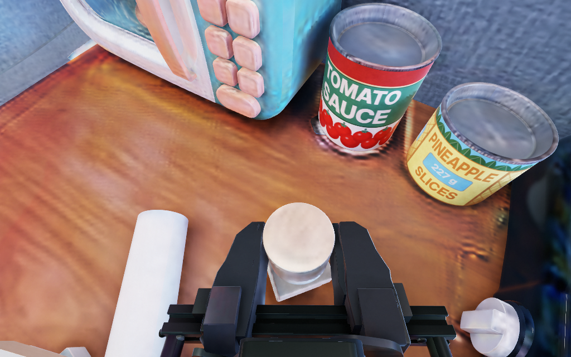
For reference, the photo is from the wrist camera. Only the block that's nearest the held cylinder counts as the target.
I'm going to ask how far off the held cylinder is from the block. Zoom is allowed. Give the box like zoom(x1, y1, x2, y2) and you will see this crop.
zoom(260, 190, 390, 320)
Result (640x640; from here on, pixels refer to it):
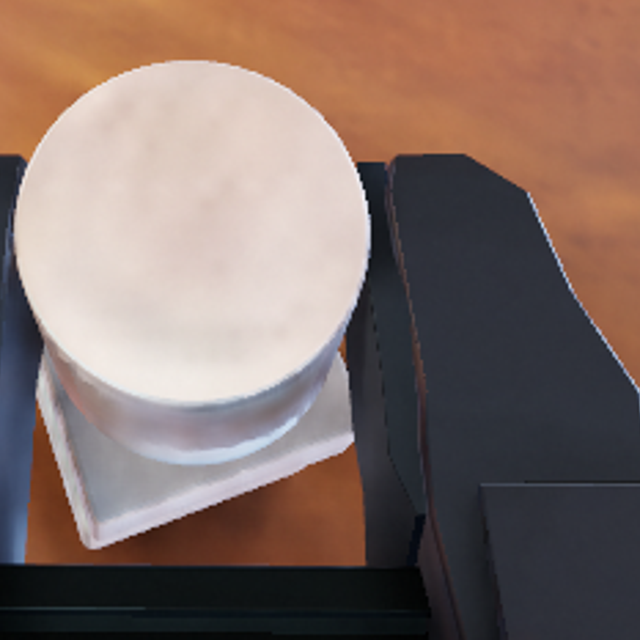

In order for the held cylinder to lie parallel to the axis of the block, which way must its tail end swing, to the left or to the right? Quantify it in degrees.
Right, 4 degrees

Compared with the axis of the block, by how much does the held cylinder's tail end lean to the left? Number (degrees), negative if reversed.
+4

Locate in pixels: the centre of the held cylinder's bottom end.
[191, 312]

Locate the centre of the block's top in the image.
[187, 341]

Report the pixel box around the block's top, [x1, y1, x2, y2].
[10, 175, 373, 530]

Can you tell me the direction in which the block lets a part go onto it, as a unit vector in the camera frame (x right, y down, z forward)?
[-0.02, 0.50, 0.87]

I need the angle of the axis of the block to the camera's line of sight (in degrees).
14 degrees

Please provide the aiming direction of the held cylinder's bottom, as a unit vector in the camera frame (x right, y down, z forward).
[0.04, 0.50, 0.87]

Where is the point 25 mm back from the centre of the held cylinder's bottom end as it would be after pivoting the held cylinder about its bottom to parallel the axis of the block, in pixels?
[209, 236]

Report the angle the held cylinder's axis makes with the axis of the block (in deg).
4 degrees
